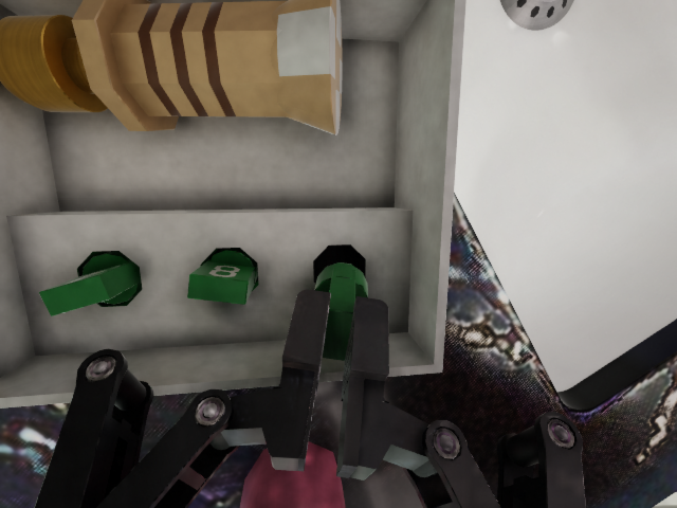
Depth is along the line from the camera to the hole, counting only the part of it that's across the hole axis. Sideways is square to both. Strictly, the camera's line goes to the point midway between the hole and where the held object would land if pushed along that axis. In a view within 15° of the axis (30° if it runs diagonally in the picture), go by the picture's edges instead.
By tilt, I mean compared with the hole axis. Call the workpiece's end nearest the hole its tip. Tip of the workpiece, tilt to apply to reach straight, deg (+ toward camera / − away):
-8.3°
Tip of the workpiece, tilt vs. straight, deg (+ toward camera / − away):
8.3°
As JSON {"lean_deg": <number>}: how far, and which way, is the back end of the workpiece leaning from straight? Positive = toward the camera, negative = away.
{"lean_deg": -8.3}
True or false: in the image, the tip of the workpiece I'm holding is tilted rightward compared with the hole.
True
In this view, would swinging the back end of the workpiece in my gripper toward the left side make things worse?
Yes
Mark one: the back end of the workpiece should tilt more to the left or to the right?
right
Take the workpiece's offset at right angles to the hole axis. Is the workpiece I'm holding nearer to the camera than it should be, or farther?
It's farther than it should be.
